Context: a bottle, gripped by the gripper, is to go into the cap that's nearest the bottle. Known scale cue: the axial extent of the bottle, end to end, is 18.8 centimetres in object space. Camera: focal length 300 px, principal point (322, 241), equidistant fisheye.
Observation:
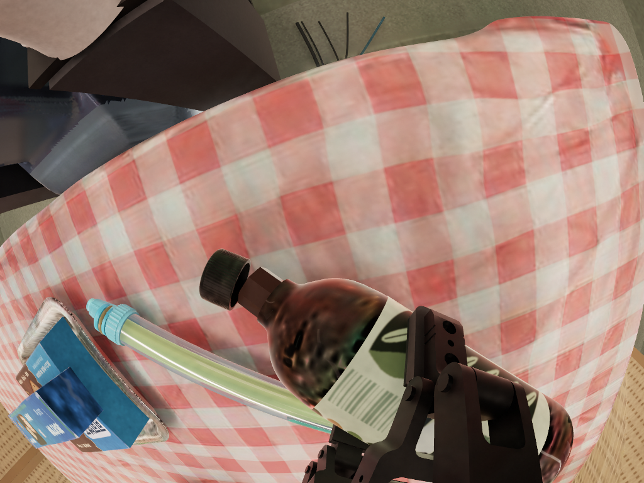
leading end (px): (252, 285)
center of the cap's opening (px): (240, 285)
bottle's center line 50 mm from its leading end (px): (333, 342)
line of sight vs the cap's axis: 79°
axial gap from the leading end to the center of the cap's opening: 5.7 mm
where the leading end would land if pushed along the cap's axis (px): (241, 281)
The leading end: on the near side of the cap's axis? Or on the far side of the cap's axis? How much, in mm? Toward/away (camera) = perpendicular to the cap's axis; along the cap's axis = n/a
Unclear from this view: probably between 4.0 mm to the near side and 7.0 mm to the far side. A closer look or another angle would help.
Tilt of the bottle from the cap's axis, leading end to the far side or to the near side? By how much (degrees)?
far side, 10°
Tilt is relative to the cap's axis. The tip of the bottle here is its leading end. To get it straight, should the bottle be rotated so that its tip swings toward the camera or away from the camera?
Toward the camera
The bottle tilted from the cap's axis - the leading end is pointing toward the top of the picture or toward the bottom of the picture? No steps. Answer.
up
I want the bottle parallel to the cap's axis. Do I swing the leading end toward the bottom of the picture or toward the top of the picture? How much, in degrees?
down, 14°
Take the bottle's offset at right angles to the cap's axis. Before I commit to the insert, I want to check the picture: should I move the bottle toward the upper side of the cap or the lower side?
Move it toward the lower side in the picture.
